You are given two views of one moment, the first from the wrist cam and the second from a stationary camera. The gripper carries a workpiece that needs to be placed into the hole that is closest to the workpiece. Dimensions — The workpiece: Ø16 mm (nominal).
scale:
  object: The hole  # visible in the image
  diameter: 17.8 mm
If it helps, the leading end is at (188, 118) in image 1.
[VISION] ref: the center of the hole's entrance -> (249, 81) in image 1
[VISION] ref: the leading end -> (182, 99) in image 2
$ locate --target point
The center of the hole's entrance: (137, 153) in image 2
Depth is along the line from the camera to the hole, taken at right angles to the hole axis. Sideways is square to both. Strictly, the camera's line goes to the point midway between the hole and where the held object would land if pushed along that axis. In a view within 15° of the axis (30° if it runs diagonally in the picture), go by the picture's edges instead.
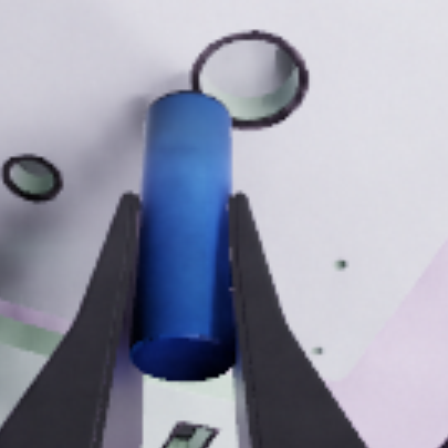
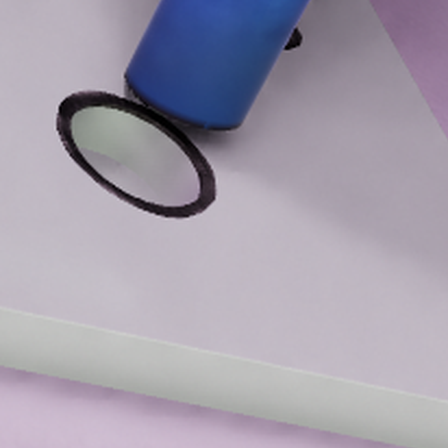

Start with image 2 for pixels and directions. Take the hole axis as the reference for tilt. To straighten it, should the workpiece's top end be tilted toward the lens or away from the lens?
Toward the lens, 6 degrees.
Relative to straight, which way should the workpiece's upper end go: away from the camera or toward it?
Its upper end should go toward the camera.
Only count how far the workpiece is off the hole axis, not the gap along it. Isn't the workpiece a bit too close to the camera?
No
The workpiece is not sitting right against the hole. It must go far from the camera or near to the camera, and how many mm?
Near to the camera, by 13 mm.
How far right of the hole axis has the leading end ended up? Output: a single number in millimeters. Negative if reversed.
0
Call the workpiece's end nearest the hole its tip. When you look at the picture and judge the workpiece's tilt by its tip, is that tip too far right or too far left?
The tip is too far right.
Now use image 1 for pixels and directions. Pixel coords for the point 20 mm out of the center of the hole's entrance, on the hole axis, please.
(253, 150)
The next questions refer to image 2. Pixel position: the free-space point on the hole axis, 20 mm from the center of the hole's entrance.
(229, 30)
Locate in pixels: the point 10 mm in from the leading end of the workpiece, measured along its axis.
(217, 31)
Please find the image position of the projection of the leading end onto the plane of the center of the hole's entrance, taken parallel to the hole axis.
(172, 113)
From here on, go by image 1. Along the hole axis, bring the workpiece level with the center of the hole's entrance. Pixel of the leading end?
(188, 111)
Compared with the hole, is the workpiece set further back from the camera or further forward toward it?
Further back
